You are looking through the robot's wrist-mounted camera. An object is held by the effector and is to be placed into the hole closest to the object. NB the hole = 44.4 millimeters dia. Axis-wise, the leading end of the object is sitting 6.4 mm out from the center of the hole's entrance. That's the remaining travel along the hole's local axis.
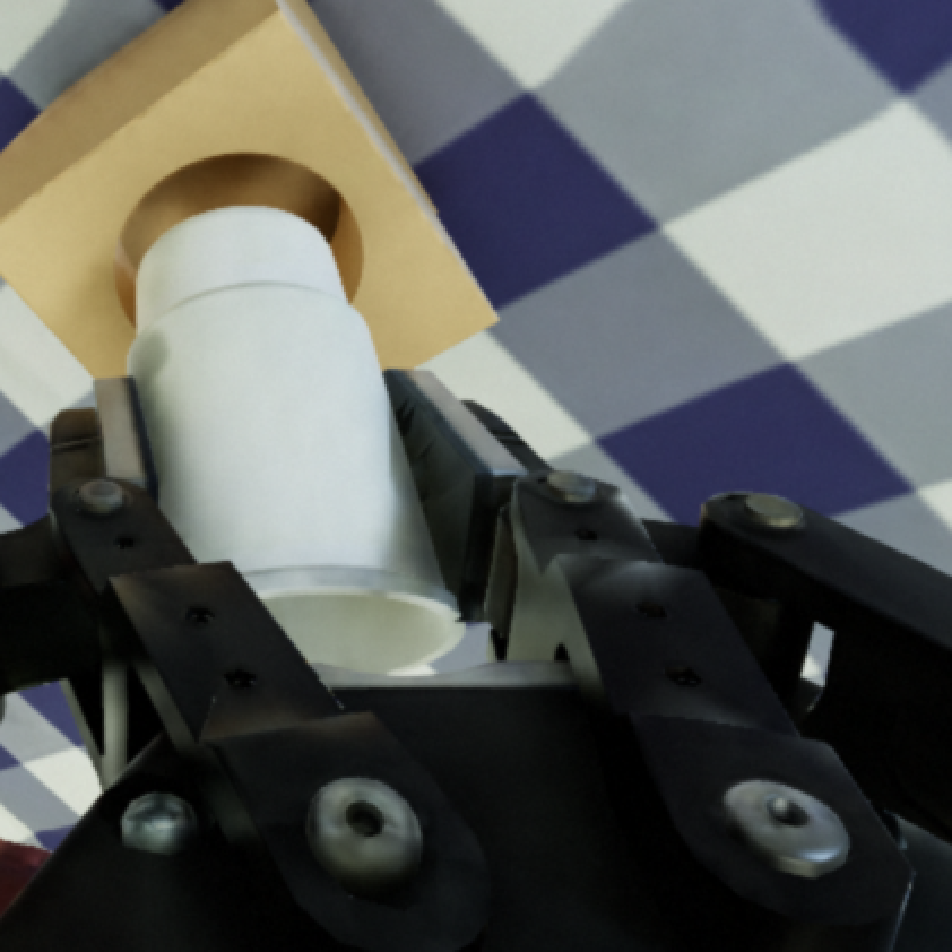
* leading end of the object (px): [229, 256]
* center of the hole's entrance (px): [236, 268]
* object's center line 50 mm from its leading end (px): [271, 520]
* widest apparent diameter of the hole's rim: 251 px
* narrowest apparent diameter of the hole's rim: 218 px
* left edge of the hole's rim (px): [116, 290]
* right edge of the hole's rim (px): [362, 246]
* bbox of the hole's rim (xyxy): [114, 152, 363, 371]
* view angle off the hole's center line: 26.6°
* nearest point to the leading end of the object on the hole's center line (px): [239, 284]
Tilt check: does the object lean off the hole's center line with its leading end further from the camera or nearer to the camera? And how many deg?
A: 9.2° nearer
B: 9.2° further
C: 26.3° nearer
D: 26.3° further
C
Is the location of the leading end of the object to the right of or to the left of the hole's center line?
left
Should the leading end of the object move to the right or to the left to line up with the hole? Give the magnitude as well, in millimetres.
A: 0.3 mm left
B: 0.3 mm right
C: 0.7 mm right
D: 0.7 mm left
C
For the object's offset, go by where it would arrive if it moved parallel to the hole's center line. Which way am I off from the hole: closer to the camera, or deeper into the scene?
Closer to the camera.
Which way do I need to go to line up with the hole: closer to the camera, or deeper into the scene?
Deeper into the scene.
